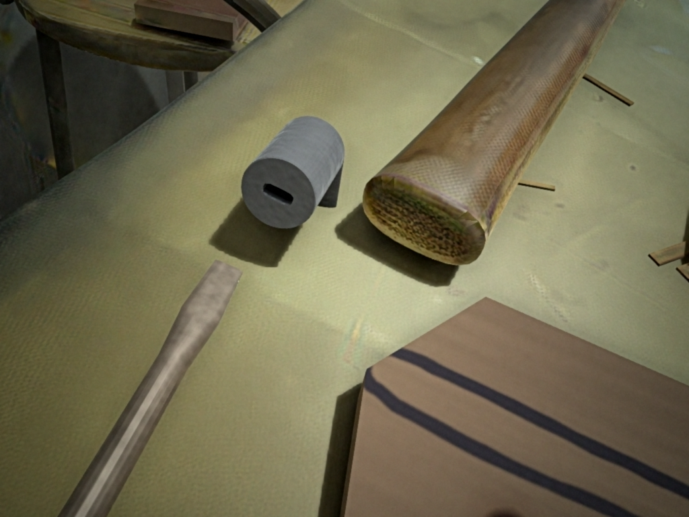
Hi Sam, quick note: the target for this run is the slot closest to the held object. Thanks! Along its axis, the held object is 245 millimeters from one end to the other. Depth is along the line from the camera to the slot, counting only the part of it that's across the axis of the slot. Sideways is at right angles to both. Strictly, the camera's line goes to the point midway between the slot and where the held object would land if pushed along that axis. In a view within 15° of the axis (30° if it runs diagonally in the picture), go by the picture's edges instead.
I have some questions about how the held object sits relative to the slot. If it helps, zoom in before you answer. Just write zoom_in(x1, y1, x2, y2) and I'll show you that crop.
zoom_in(100, 120, 330, 350)
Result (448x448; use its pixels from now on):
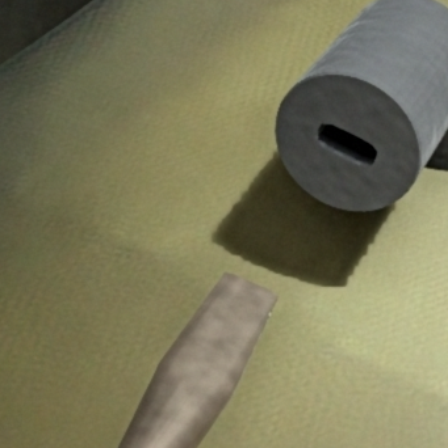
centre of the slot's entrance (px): (346, 145)
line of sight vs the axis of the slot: 34°
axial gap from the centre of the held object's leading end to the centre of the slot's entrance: 32.0 mm
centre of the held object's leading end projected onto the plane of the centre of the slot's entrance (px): (342, 161)
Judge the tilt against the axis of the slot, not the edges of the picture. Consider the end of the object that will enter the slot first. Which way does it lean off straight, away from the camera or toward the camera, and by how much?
Away from the camera, 3°
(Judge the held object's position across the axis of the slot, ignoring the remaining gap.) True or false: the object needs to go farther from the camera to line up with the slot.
False
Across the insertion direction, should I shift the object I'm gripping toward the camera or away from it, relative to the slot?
I should shift it toward the camera.
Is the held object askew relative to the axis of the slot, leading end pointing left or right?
left
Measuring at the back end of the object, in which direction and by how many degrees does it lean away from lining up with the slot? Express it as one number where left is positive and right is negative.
-4°
